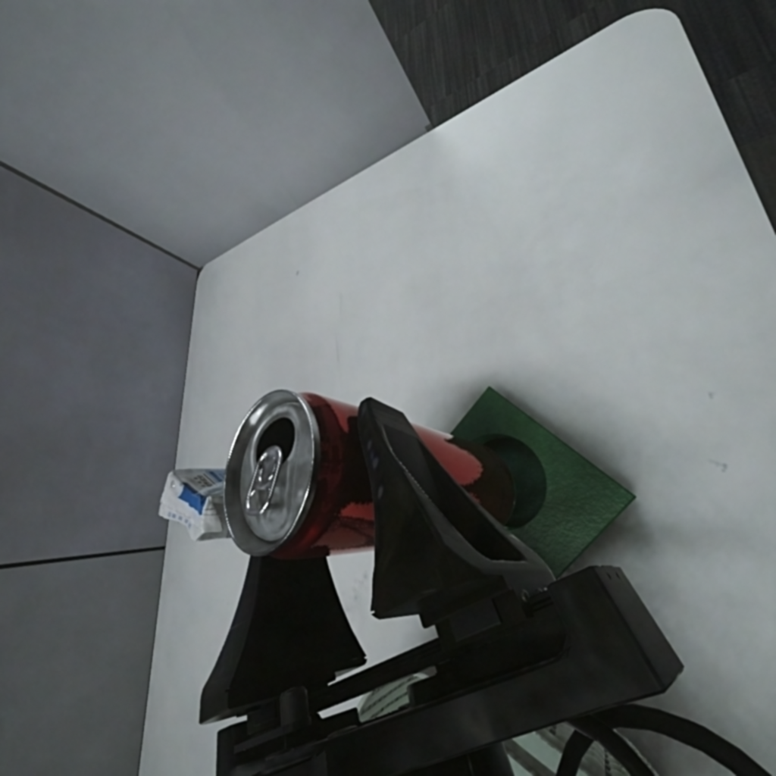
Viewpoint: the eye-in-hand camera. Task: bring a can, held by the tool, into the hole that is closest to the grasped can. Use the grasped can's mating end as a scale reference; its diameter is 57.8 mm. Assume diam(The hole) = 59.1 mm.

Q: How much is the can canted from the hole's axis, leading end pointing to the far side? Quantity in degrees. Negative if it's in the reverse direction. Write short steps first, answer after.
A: Leading end at [475, 490]
50 mm back along its center line: [429, 485]
If it were straight, that would be at [444, 491]
The difference has a component of 15.0 px to the far side
At about 1.78 px/mm, that's 15.0 / 1.78 = 8.4 mm
Its tail end leans asin(8.4 / 50) = 10° that way, so its leading end points to the near side
Final answer: -10
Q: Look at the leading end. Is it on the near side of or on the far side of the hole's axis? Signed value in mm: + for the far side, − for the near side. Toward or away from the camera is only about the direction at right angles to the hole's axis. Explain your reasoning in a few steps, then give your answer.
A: Leading end at [475, 490], hole at [495, 480]
Gap along the axis ≈ 5.9 mm
Pushed straight in, it lands at [478, 490]
Its miss has a component of 18.0 px to the far side
Scale that way ≈ 1.57 px/mm
Offset = 18.0 / 1.57 = 11.5 mm
Final answer: 11.5
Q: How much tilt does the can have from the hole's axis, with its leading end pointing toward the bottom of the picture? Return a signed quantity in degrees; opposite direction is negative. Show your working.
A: Leading end at [475, 490]
50 mm back along its center line: [429, 485]
If it were straight, that would be at [444, 491]
The difference has a component of 6.0 px toward the top of the picture
At about 2.0 px/mm, that's 6.0 / 2.0 = 3.0 mm
Its tail end leans asin(3.0 / 50) = 3° that way, so its leading end points toward the bottom of the picture
Final answer: 3
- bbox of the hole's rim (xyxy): [451, 433, 546, 531]
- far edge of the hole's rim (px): [451, 481]
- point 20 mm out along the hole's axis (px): [486, 480]
